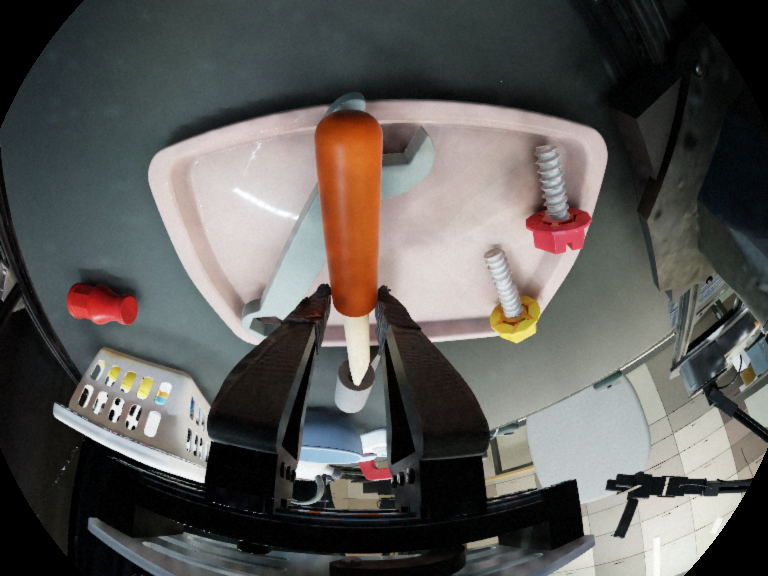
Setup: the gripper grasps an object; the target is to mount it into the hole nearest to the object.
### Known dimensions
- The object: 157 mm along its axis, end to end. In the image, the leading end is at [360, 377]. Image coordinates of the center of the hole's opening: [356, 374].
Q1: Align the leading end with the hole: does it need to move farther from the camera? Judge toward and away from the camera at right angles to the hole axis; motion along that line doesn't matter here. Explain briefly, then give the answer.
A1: Leading end at [360, 377], hole at [356, 374]
Gap along the axis ≈ 3.3 mm
Pushed straight in, it lands at [359, 379]
Its miss has a component of 4.2 px closer to the camera
Scale that way ≈ 1.31 px/mm
Offset = 4.2 / 1.31 = 3.2 mm
Answer: Yes

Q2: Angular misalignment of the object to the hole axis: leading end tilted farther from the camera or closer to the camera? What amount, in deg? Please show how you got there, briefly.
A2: If it were straight, the object would be seen about 27° from end-on
It's seen about 25° from end-on
Its back end leans 27 - 25 = 2° closer to the camera, so its leading end points farther from the camera
Answer: Farther, 2°

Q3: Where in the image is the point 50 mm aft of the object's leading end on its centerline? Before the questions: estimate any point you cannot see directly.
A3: [357, 335]

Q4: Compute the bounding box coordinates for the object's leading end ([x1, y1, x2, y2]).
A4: [353, 368, 367, 386]

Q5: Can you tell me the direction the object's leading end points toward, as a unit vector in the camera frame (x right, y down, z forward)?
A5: [-0.04, 0.68, 0.73]

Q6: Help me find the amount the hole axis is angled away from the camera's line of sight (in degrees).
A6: 27°
